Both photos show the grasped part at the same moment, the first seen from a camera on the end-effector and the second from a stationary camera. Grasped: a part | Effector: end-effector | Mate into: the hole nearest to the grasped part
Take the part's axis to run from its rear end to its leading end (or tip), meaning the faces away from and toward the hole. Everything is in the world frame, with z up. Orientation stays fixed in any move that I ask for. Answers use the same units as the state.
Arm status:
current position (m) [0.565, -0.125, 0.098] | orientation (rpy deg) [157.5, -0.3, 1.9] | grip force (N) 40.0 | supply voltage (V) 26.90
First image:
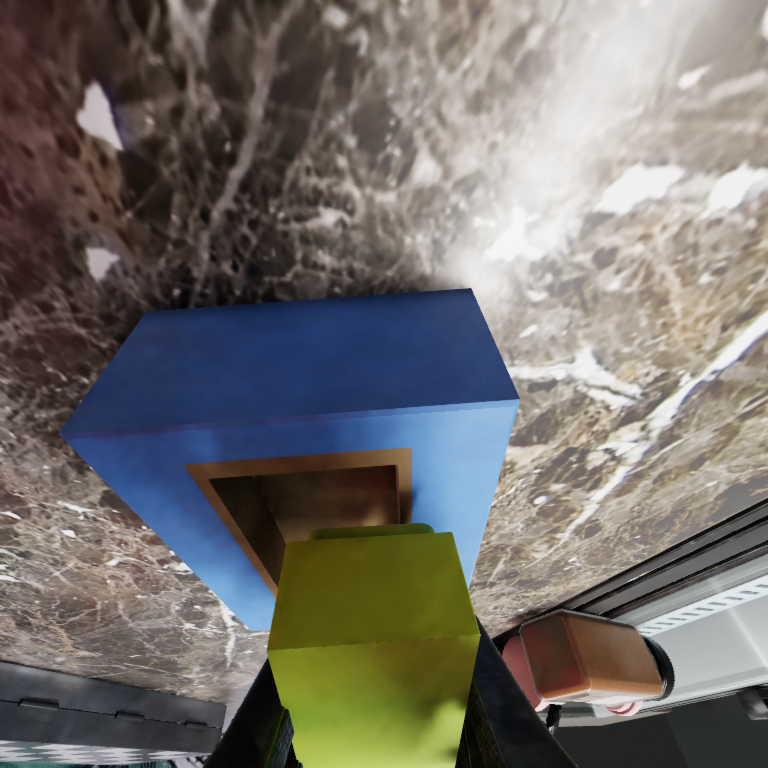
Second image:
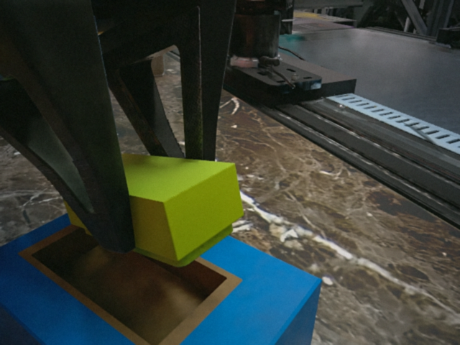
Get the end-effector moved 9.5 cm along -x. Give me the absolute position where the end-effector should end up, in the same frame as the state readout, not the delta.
[0.470, -0.125, 0.098]
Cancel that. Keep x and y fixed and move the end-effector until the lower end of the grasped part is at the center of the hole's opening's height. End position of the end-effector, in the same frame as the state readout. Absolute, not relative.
[0.565, -0.125, 0.085]
